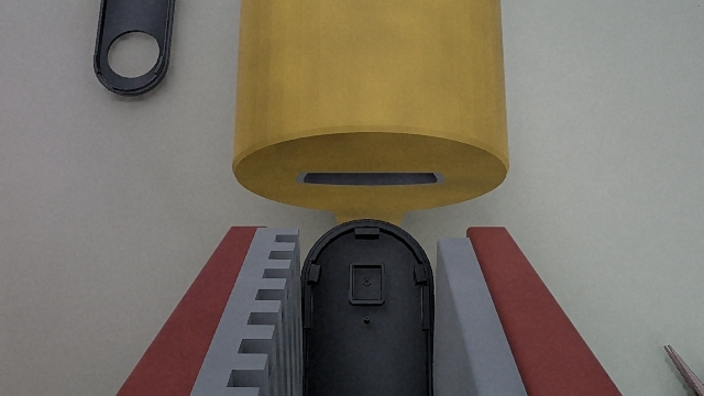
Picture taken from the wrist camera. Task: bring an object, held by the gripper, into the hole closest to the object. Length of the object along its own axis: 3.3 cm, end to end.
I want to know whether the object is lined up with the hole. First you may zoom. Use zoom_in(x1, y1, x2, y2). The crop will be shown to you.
zoom_in(210, 66, 540, 396)
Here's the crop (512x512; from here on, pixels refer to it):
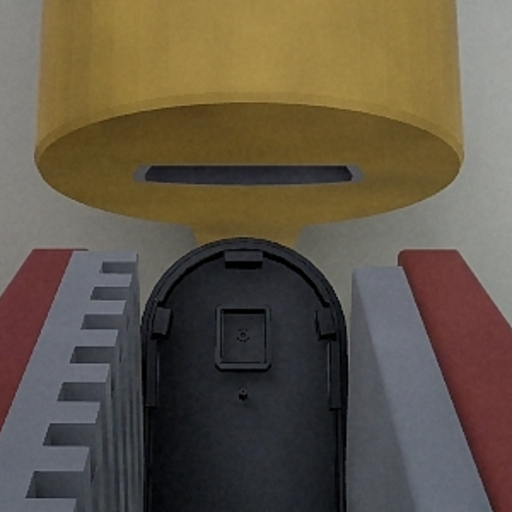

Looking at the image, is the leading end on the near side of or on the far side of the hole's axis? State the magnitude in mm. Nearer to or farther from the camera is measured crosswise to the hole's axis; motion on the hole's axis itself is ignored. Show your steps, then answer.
Leading end at (243, 237), hole at (248, 175)
Gap along the axis ≈ 5.9 mm
Pushed straight in, it lands at (243, 157)
Its miss has a component of 18.7 px to the near side
Scale that way ≈ 4.08 px/mm
Offset = 18.7 / 4.08 = 4.6 mm
=> 4.6 mm to the near side

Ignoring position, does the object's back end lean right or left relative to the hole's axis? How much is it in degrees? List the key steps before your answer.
Leading end at (243, 237)
10 mm back along its center line: (243, 379)
If it were straight, that would be at (243, 379)
The difference has a component of 0.3 px left
At about 14.74 px/mm, that's 0.3 / 14.74 = 0.0 mm
Its back end leans asin(0.0 / 10) = 0° that way
=> 0°
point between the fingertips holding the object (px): (244, 391)
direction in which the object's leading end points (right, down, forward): [0.01, -0.96, 0.29]
